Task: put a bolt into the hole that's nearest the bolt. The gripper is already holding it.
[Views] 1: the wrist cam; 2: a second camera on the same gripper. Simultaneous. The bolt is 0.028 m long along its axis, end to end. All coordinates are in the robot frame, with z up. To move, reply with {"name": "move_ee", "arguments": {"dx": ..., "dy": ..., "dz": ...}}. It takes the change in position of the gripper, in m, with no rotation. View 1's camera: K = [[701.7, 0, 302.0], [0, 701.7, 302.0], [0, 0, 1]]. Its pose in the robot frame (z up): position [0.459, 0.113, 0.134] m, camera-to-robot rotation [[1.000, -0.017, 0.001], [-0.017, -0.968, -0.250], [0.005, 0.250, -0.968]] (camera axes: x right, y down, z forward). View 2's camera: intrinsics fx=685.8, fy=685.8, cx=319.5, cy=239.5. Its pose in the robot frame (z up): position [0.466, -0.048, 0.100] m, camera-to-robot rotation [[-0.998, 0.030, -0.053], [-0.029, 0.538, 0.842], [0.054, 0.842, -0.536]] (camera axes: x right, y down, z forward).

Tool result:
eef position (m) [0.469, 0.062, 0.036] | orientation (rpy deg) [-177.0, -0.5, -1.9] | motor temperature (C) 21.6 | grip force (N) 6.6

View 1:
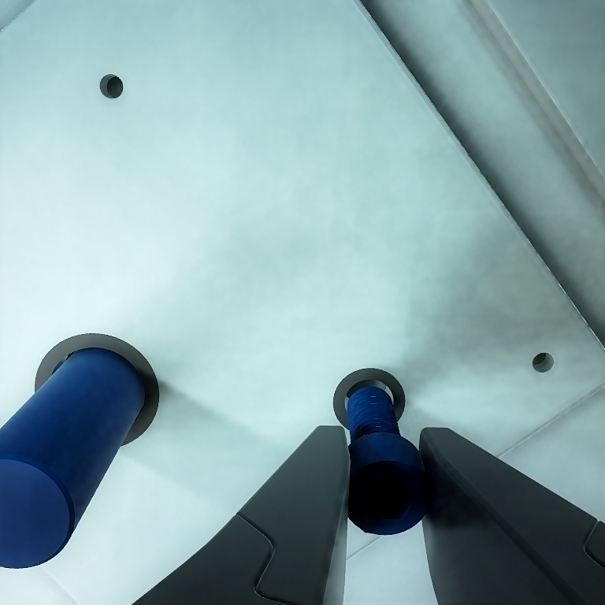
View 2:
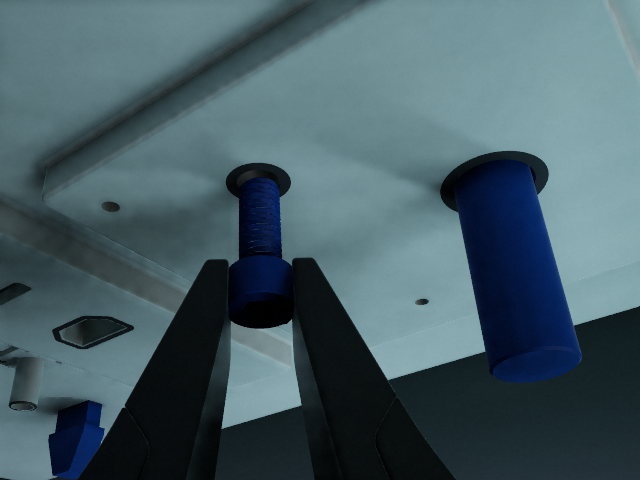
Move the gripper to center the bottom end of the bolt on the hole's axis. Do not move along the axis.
{"name": "move_ee", "arguments": {"dx": 0.000, "dy": 0.000, "dz": 0.000}}
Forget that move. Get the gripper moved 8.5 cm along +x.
{"name": "move_ee", "arguments": {"dx": 0.085, "dy": 0.000, "dz": 0.000}}
